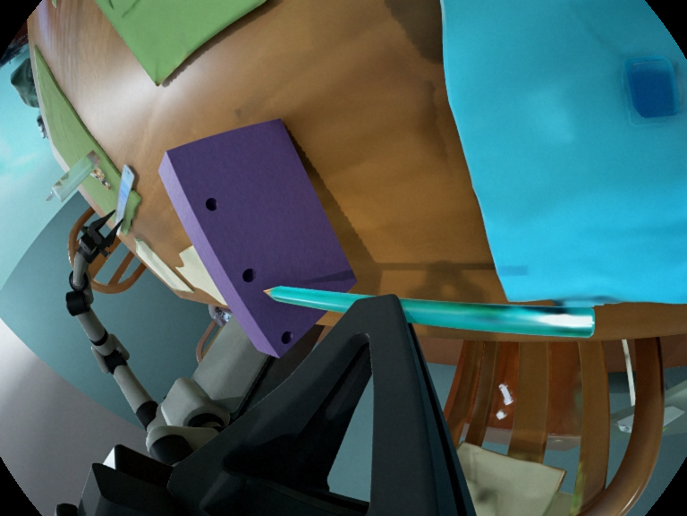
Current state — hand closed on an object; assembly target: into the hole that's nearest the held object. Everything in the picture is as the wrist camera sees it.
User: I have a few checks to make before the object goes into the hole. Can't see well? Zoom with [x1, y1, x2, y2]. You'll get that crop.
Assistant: [220, 230, 320, 330]
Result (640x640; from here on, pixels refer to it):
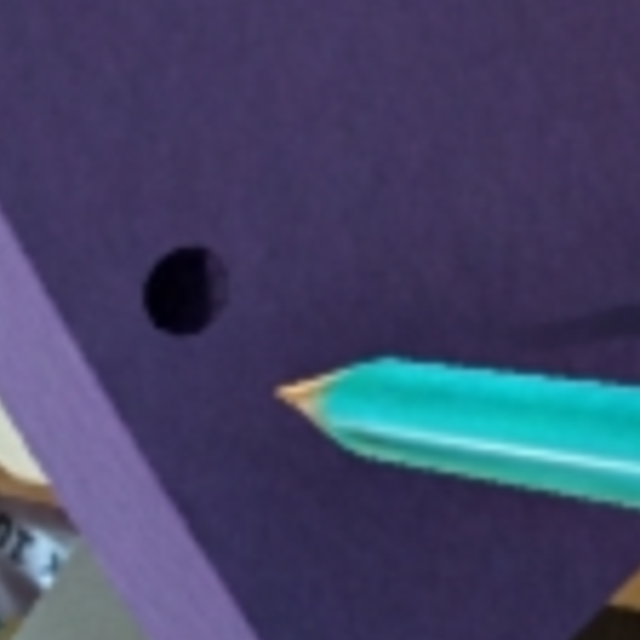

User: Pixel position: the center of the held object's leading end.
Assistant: (279, 391)

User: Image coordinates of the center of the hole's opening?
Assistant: (187, 291)

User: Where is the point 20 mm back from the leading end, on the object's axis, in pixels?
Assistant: (423, 414)

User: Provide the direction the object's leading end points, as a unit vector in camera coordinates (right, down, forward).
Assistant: [-0.74, 0.01, 0.68]

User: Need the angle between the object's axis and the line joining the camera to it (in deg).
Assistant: 31

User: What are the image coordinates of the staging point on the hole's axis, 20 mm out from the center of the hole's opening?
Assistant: (302, 275)

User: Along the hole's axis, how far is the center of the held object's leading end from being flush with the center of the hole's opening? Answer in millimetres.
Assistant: 9.1 mm

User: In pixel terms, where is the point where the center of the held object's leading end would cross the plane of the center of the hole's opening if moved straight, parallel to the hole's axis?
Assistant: (228, 392)

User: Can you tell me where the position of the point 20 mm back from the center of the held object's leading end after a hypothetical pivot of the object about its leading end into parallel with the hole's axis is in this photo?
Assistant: (414, 388)

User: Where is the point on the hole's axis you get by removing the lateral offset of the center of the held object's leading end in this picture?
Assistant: (236, 284)

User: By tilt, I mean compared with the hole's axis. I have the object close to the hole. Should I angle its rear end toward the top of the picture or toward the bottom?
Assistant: Top

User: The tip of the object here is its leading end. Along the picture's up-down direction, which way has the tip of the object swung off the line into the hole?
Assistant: Upward

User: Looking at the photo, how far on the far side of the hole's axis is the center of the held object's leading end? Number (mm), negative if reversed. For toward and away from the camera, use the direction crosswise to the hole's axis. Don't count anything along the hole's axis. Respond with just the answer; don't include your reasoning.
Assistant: 3.2

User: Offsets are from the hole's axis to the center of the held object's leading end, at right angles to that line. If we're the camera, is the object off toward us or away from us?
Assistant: away from us

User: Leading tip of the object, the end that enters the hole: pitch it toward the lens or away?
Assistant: Away

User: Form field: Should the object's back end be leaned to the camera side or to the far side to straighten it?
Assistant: The back end should be leaned 2° to the camera side.
